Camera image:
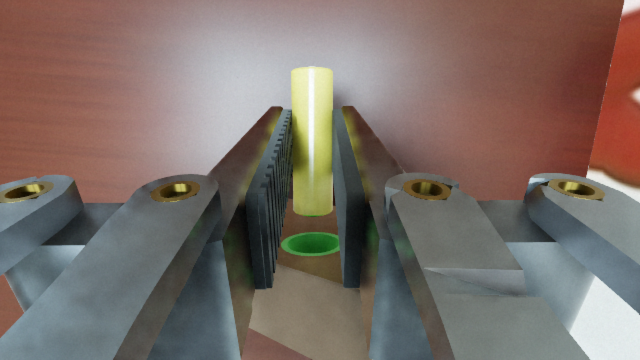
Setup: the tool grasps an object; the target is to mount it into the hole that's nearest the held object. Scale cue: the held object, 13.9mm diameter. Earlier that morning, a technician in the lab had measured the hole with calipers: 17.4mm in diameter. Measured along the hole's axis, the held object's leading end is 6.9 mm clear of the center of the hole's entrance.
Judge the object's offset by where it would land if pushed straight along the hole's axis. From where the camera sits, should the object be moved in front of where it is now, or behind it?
in front
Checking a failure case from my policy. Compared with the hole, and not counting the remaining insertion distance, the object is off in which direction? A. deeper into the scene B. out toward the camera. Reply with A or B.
A
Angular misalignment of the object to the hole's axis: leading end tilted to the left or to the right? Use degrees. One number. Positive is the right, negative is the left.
-1
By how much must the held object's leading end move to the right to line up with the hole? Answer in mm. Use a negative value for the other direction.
-0.2
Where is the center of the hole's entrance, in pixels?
x=313, y=242
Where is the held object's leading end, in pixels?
x=313, y=215
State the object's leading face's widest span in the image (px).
36
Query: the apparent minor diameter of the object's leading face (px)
10
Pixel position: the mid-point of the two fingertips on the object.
x=312, y=139
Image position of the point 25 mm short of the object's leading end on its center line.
x=312, y=145
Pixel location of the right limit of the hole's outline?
x=339, y=242
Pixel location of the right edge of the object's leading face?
x=331, y=214
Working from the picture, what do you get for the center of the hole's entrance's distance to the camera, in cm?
11.1 cm
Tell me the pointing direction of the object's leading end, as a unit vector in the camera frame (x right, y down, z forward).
[0.00, 0.98, 0.17]
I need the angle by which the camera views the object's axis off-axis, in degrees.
74
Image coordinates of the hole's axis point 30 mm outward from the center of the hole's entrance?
x=310, y=153
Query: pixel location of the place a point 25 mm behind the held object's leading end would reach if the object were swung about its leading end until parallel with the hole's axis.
x=311, y=145
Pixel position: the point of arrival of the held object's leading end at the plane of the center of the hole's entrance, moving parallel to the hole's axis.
x=313, y=233
